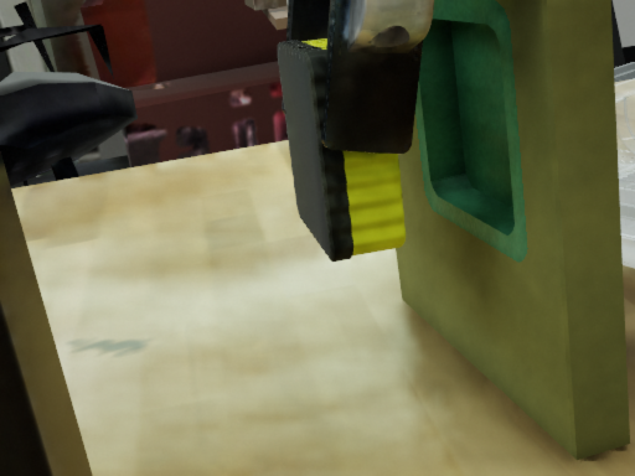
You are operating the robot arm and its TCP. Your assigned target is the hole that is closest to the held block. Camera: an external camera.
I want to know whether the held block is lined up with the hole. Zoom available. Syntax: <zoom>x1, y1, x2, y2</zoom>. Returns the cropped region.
<zoom>250, 0, 590, 340</zoom>
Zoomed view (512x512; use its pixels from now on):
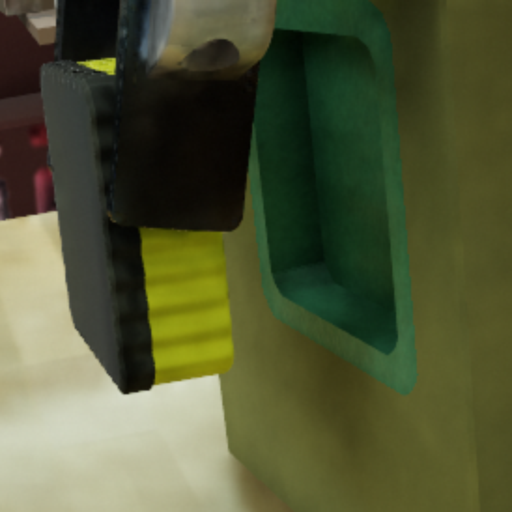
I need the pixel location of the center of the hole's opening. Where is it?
x=316, y=182
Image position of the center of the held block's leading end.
x=184, y=204
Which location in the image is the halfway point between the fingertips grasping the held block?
x=135, y=215
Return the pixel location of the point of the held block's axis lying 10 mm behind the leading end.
x=129, y=212
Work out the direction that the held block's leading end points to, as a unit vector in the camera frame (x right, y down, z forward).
[0.97, -0.17, 0.15]
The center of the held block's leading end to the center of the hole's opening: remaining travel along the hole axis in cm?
2.20 cm
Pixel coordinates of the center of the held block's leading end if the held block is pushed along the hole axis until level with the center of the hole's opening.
x=299, y=179
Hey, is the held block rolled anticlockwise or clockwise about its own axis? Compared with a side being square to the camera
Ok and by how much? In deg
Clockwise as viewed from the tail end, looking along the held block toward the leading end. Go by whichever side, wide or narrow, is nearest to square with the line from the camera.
clockwise, 11°
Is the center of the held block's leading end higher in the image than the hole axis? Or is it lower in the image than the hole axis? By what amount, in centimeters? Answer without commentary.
higher, 0.10 cm
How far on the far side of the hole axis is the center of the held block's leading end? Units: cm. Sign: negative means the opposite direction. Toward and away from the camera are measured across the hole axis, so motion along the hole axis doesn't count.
0.74
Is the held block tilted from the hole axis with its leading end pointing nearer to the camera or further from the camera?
nearer
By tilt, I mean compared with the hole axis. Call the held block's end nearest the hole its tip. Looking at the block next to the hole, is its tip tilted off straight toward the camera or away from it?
Its tip is tilted off toward the camera.
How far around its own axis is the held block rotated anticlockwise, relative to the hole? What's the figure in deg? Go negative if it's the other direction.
1
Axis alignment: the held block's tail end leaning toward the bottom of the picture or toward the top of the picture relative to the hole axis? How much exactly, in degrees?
up, 3°
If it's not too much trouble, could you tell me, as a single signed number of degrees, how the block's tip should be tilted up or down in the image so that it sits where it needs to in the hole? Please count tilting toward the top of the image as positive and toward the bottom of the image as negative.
+3°
